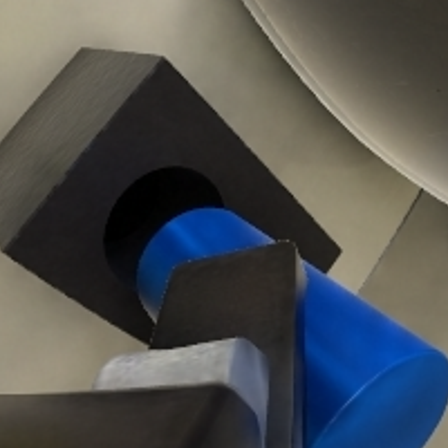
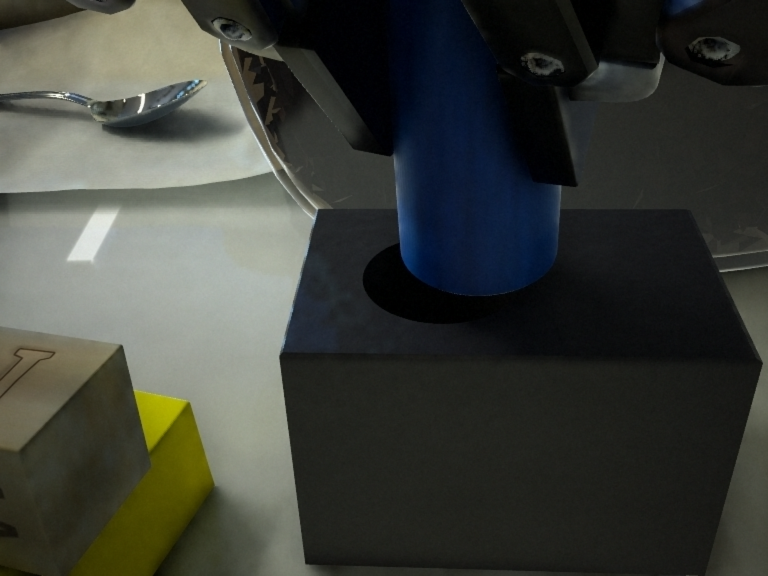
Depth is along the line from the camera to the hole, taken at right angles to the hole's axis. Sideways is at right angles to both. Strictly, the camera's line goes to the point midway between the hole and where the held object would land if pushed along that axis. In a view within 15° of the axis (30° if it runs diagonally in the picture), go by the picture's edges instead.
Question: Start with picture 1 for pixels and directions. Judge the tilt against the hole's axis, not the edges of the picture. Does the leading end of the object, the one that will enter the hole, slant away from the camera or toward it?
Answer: away
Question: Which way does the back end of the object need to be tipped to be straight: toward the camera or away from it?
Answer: The back end needs to be tipped away from the camera.
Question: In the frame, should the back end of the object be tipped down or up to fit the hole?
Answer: up
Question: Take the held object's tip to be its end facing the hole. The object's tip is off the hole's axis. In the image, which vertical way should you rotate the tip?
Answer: Down
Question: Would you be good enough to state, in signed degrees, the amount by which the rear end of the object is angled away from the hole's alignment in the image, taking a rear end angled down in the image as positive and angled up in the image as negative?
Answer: +4°
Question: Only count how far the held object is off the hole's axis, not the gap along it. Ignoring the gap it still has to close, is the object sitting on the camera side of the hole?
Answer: No
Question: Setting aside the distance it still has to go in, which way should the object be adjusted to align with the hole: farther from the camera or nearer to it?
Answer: Nearer
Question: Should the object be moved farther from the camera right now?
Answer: No
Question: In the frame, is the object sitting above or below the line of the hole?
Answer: Below
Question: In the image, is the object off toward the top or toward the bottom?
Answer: Bottom
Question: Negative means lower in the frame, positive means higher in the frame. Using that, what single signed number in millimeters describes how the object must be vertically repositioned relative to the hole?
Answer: +2.4 mm
